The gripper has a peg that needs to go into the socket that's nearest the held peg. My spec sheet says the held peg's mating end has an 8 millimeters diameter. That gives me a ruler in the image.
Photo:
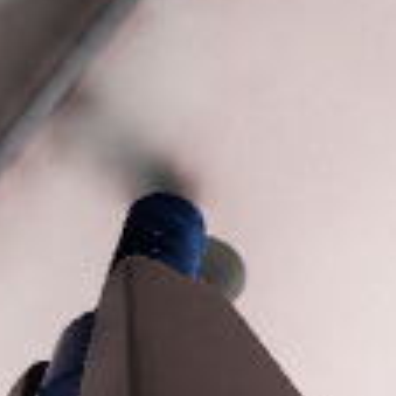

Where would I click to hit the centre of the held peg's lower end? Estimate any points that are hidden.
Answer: (166, 224)
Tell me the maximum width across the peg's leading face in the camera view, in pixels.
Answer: 82 px
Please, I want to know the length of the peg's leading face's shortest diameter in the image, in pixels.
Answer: 66 px
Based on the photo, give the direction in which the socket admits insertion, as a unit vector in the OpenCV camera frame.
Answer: [0.20, -0.37, 0.91]
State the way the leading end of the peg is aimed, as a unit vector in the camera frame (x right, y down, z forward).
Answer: [0.19, -0.37, 0.91]
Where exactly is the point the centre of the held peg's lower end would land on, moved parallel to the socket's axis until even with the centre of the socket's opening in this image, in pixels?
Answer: (171, 207)
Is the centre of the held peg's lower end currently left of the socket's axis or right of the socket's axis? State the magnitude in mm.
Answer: left, 5 mm
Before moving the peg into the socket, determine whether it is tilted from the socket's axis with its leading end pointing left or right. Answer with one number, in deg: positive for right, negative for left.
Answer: -0.2
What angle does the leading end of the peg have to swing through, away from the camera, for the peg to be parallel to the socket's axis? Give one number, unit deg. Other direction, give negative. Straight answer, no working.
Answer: 0.0
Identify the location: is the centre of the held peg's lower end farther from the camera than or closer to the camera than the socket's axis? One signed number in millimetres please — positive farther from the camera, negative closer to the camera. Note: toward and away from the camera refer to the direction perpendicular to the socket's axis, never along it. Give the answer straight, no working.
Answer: -7
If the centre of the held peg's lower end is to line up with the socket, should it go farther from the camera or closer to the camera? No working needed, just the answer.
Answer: farther
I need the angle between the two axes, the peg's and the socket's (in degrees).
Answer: 0.2 degrees
